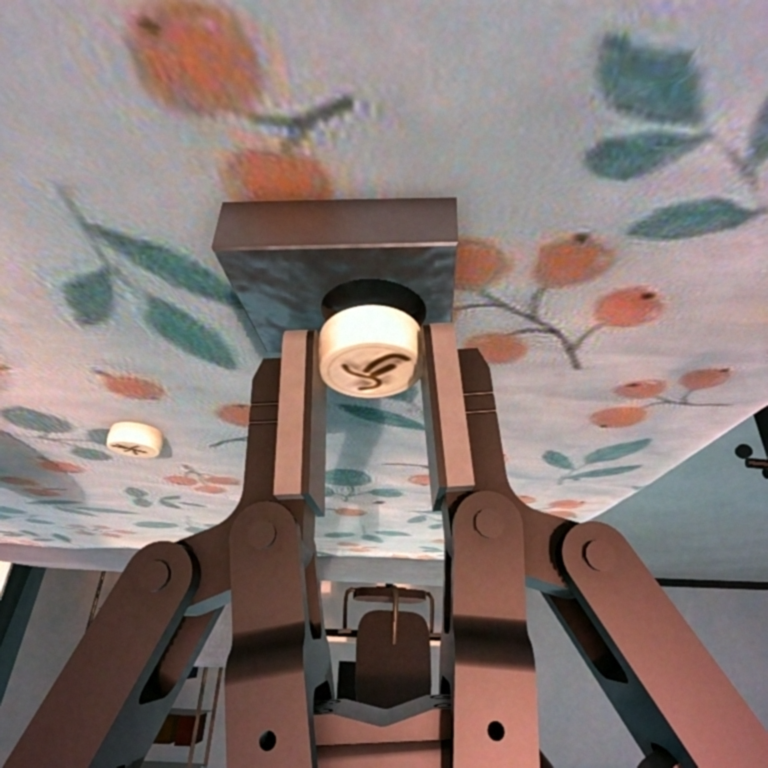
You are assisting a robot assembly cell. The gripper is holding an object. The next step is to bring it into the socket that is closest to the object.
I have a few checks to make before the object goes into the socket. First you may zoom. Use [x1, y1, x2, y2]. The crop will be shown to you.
[200, 190, 470, 460]
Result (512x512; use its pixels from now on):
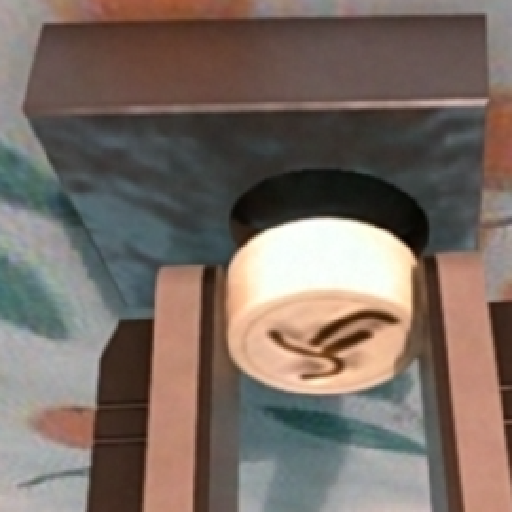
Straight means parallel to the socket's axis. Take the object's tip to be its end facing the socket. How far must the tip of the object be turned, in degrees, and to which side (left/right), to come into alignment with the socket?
4.1 degrees, right
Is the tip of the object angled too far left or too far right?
Too far left
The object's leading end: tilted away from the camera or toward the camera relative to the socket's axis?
away
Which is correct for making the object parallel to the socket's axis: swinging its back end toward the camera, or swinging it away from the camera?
away
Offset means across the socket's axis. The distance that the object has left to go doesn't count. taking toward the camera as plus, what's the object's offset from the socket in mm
+7.3 mm
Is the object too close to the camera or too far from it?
Too close
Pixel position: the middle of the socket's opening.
(329,232)
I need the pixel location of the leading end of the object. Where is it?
(323,279)
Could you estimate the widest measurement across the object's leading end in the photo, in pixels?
194 px
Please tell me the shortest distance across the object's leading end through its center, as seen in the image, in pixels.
118 px
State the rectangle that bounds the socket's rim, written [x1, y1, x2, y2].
[230, 168, 429, 285]
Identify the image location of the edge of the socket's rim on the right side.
(428,238)
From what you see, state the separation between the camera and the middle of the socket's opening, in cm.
13.8 cm
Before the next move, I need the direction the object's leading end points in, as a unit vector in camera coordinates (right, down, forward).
[-0.04, -0.85, 0.53]
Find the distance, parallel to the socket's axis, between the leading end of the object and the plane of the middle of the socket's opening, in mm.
12.4 mm
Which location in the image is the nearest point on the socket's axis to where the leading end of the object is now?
(325,308)
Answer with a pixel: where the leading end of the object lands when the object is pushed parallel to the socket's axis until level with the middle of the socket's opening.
(328,200)
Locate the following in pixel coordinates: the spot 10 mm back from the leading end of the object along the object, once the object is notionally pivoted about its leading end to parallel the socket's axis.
(319,348)
